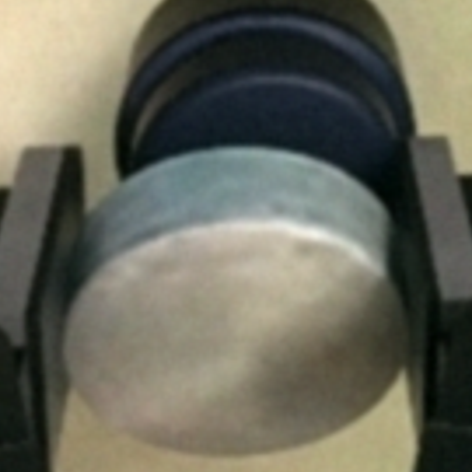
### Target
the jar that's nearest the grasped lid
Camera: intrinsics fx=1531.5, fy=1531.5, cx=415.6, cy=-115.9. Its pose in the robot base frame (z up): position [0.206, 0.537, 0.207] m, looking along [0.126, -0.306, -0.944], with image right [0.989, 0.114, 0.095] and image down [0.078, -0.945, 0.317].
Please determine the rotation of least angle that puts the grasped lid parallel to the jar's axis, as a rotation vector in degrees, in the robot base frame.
[-15, -2, 0]
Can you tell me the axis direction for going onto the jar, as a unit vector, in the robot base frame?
[0.00, 0.00, -1.00]
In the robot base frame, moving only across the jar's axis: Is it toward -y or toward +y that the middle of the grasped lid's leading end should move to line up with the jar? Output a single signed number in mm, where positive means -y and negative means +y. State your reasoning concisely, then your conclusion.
Move to the right ≈ 3.4 mm, along [1.00, 0.07, 0.00]
Move away from the viewer ≈ -5.5 mm, along [0.07, -1.00, 0.00]
y: 3.4 × 0.07 + -5.5 × -1.0 = 5.7 mm
Final answer: -5.7
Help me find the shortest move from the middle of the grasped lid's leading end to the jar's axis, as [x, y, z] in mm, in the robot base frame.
[3.0, 5.7, 0.0]
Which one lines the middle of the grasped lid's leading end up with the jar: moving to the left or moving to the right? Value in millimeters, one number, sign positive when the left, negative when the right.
-3.4
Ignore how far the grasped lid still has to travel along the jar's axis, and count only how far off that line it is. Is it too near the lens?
No
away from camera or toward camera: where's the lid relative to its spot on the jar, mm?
away from camera, 5.5 mm
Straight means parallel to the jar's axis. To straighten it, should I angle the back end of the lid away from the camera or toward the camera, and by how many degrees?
Toward the camera, 15 degrees
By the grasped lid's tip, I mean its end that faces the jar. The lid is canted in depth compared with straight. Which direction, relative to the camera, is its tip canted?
Toward the camera
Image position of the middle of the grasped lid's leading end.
(238, 267)
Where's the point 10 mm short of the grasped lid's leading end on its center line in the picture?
(237, 332)
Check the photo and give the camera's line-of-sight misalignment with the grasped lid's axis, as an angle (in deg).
47°
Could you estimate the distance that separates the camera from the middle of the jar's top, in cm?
19.6 cm
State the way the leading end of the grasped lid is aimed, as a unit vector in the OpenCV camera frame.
[-0.09, -0.55, 0.83]
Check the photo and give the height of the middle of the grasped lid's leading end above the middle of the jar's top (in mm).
7.5 mm
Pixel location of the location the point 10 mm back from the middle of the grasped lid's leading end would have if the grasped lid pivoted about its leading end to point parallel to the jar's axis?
(237, 315)
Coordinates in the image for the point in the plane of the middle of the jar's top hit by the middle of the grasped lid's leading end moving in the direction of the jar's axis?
(239, 234)
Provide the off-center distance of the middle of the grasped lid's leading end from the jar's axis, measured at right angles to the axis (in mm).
6.4 mm
